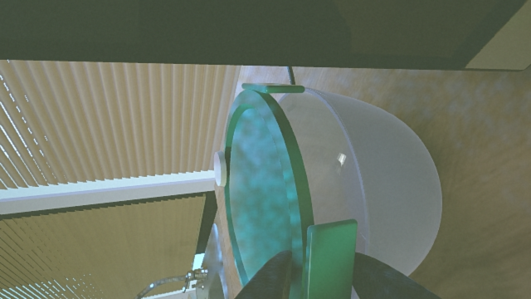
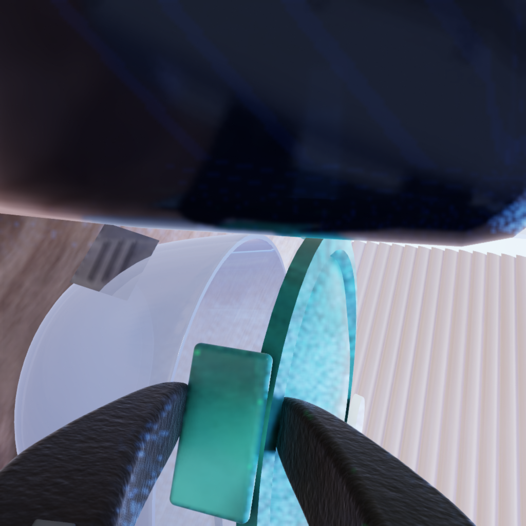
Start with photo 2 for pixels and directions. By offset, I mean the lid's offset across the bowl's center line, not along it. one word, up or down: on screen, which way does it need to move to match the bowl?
down

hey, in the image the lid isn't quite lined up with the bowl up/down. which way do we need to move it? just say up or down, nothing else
down

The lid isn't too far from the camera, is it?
Yes, it is.

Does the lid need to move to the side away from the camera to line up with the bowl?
No

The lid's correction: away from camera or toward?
Toward the camera.
